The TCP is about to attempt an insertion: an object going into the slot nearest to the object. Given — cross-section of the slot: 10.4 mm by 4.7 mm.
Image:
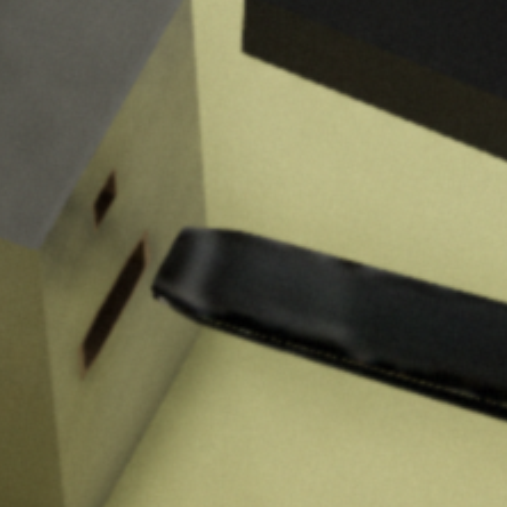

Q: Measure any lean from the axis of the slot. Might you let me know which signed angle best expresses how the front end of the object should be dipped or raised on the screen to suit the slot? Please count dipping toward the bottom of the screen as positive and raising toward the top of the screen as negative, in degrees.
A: -3.7°
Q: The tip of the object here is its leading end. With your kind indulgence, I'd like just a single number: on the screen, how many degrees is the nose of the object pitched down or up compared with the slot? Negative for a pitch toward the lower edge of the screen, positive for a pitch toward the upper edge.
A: -3.7°
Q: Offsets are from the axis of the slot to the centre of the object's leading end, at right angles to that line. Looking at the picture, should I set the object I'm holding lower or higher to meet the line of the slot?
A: lower
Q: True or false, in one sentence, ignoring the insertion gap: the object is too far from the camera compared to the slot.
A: False, it is not too far from the camera.
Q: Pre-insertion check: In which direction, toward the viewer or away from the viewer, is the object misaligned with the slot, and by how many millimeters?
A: Toward the viewer, 1 mm
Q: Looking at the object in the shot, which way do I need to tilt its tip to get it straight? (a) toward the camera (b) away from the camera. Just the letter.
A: a
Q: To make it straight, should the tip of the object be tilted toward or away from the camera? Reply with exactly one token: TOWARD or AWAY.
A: TOWARD
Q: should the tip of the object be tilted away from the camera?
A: no
